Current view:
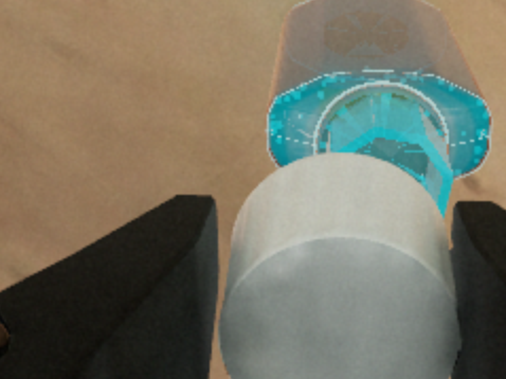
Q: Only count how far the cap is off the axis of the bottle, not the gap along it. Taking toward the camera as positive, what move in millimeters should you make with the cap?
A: -5 mm
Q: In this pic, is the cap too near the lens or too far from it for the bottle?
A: Too near
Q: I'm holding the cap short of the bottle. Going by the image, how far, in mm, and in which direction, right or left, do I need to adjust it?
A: 6 mm, right
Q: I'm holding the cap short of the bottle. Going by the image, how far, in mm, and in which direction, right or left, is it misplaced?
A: 6 mm, left
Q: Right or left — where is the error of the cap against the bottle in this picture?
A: Left
